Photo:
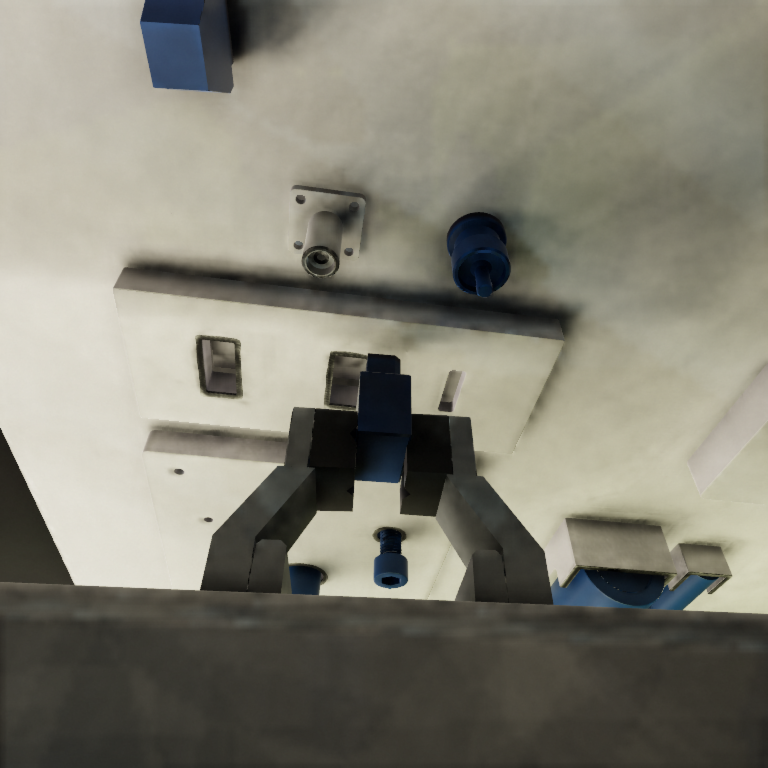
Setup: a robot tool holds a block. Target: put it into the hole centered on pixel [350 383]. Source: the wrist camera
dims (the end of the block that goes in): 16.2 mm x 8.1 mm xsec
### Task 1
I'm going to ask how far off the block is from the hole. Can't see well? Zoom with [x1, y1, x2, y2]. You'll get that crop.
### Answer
[210, 190, 550, 530]
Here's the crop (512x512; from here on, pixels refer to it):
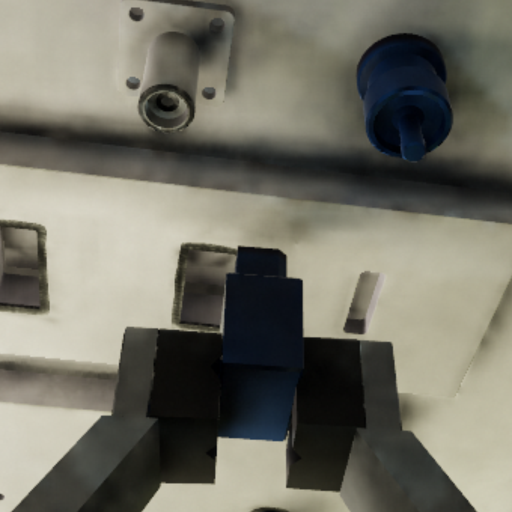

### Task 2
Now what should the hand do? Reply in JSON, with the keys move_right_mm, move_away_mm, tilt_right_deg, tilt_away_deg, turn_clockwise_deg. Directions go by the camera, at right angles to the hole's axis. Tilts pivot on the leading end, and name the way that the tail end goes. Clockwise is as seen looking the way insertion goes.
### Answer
{"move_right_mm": -8.0, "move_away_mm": 15.9, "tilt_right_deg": 0, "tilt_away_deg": -6, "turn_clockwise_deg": 2}

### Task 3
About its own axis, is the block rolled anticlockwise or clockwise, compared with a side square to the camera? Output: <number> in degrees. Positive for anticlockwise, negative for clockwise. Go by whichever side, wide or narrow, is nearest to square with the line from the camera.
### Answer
-5
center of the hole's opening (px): x=212, y=291
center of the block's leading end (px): x=257, y=279
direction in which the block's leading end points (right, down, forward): [0.02, -0.78, 0.62]
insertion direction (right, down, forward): [0.01, -0.71, 0.70]
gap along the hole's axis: 12.3 mm
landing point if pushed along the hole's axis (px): x=258, y=230
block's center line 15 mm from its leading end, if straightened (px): x=256, y=347
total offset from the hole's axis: 17.7 mm
